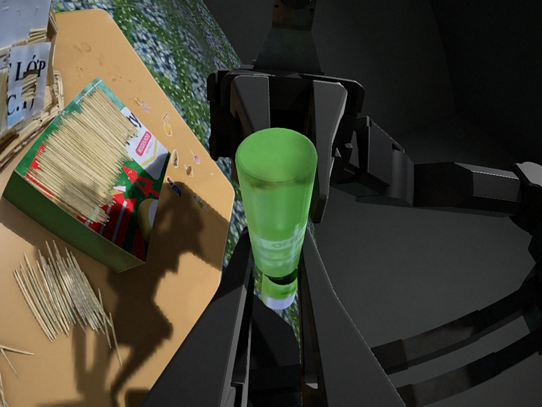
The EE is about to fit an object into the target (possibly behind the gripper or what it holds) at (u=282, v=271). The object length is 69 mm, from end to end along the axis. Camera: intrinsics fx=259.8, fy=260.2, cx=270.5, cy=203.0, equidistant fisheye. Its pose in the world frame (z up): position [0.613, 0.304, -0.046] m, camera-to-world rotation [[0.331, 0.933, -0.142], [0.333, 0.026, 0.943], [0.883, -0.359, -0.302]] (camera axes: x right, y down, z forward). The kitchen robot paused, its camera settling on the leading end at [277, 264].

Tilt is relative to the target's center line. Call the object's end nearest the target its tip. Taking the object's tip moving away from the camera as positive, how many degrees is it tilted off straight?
16°
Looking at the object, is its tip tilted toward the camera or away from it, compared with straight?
away
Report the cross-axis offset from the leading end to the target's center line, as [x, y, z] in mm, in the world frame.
[-2.5, 5.3, 3.1]
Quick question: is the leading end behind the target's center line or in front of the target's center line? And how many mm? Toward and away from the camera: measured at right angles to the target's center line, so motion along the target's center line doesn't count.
6 mm in front
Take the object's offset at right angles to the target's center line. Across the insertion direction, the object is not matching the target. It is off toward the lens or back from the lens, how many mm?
Toward the lens, 6 mm.
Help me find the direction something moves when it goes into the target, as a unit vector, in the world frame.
[0.60, 0.60, -0.53]
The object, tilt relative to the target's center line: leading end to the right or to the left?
Right
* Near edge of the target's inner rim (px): [279, 285]
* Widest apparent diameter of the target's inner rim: 32 px
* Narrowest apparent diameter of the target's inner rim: 25 px
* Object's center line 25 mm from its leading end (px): [276, 239]
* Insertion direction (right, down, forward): [-0.07, 0.77, 0.63]
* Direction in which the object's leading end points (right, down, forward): [0.02, 0.57, 0.82]
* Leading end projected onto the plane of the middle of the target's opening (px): [274, 280]
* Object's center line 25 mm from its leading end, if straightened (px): [282, 225]
